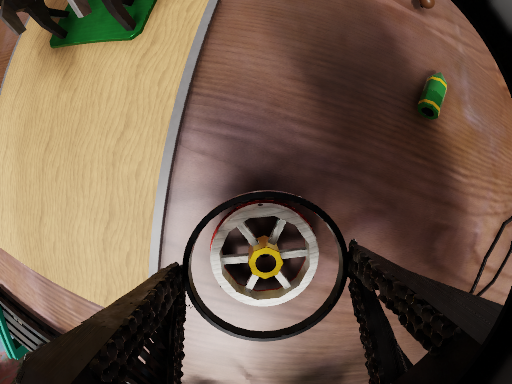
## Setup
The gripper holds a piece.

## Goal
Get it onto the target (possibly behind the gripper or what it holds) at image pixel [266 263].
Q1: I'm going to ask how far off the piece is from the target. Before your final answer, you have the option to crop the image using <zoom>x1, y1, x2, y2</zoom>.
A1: <zoom>120, 134, 370, 384</zoom>
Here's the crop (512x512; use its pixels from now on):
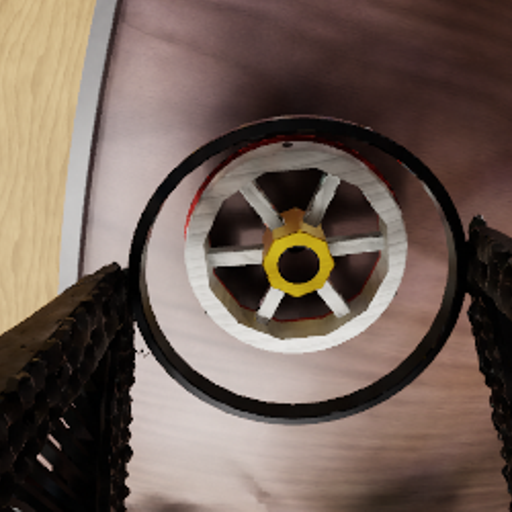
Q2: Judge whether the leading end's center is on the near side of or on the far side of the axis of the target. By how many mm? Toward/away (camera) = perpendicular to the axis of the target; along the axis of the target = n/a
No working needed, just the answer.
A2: 8 mm to the near side
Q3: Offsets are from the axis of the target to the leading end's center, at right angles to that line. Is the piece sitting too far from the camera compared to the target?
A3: No
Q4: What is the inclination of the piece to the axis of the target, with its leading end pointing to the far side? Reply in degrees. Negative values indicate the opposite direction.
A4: 0
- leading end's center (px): (299, 282)
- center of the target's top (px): (299, 265)
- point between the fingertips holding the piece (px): (299, 272)
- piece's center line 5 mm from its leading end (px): (301, 292)
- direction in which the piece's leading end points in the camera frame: [-0.02, -0.08, 1.00]
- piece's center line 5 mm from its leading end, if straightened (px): (301, 292)
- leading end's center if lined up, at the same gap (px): (307, 315)
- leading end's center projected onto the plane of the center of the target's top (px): (292, 238)
